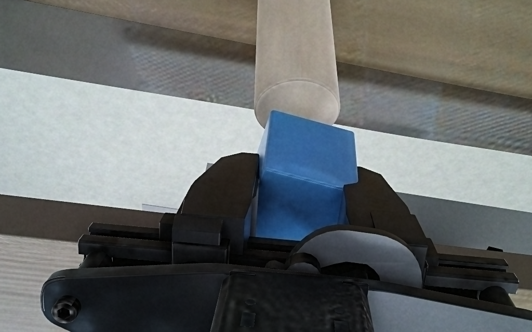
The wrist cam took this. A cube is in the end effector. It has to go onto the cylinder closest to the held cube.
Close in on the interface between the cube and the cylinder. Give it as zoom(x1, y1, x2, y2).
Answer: zoom(130, 10, 400, 280)
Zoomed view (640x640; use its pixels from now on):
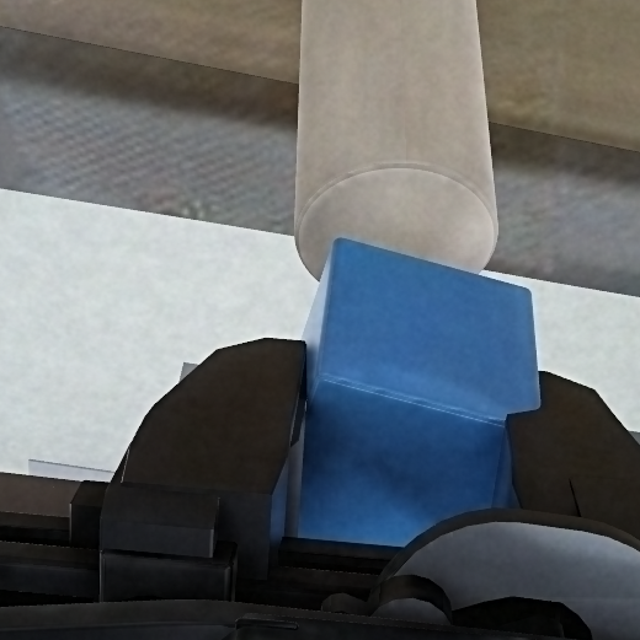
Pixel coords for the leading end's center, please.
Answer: [402, 344]
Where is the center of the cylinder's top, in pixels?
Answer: [396, 241]
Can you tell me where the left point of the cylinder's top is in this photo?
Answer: [293, 245]
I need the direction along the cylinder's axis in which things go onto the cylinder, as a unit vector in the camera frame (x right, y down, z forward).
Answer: [0.01, -0.77, 0.63]
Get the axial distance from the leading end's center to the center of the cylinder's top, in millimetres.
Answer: 19.6
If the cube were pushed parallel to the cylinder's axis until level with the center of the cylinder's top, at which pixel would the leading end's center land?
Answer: [399, 241]
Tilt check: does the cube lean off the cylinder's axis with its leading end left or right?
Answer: Right
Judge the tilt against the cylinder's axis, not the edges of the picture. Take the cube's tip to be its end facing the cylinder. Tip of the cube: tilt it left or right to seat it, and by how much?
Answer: Left by 2.8°
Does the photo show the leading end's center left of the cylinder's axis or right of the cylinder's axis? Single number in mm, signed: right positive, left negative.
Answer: 0.5
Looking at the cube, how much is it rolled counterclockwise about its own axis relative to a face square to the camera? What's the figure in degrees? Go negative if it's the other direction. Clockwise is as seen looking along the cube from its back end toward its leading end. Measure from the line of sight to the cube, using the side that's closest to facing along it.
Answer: -15.0
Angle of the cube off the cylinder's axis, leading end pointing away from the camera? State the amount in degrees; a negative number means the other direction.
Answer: 13.6
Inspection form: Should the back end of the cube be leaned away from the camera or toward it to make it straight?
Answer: The back end should be leaned 13.6° away from the camera.
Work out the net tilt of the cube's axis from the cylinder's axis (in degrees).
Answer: 13.9
